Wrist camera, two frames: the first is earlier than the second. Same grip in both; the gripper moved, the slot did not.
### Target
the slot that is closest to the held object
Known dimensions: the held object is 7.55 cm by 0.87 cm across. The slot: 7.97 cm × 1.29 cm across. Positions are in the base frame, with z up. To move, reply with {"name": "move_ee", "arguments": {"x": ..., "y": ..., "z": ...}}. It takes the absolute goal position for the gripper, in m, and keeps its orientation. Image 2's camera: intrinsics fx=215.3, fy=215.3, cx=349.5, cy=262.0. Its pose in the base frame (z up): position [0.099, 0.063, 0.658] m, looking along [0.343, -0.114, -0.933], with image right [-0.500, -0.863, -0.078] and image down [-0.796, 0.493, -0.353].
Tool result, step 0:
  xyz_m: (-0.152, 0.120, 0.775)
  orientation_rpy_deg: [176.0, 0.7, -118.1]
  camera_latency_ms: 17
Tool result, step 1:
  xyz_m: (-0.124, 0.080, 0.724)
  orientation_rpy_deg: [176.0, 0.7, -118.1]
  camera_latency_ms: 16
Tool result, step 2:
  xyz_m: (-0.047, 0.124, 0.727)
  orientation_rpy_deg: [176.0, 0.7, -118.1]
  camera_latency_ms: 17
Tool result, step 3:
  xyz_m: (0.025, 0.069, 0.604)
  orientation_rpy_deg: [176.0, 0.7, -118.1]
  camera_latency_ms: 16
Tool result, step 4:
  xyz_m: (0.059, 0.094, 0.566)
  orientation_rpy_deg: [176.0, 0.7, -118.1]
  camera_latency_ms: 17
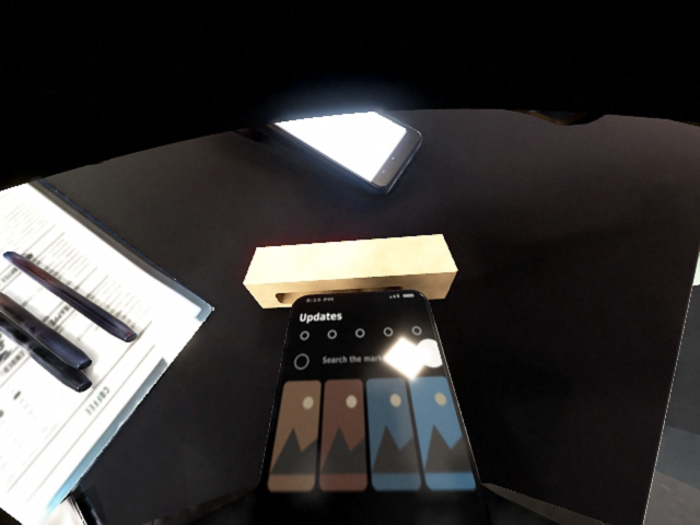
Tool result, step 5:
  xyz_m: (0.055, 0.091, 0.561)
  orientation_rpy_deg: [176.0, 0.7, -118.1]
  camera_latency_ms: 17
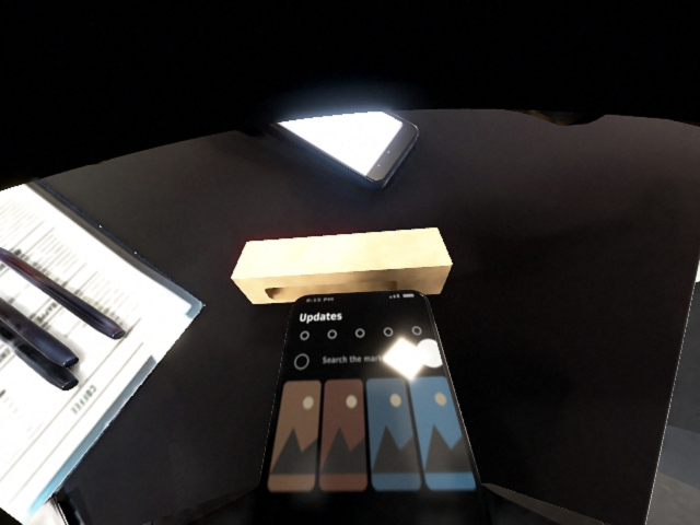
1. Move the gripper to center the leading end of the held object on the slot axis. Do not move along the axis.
{"name": "move_ee", "arguments": {"x": 0.062, "y": 0.106, "z": 0.559}}
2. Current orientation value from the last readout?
[176.0, 0.7, -118.1]
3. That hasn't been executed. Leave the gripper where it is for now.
{"name": "move_ee", "arguments": {"x": 0.055, "y": 0.091, "z": 0.561}}
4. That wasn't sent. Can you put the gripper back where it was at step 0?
{"name": "move_ee", "arguments": {"x": -0.152, "y": 0.120, "z": 0.775}}
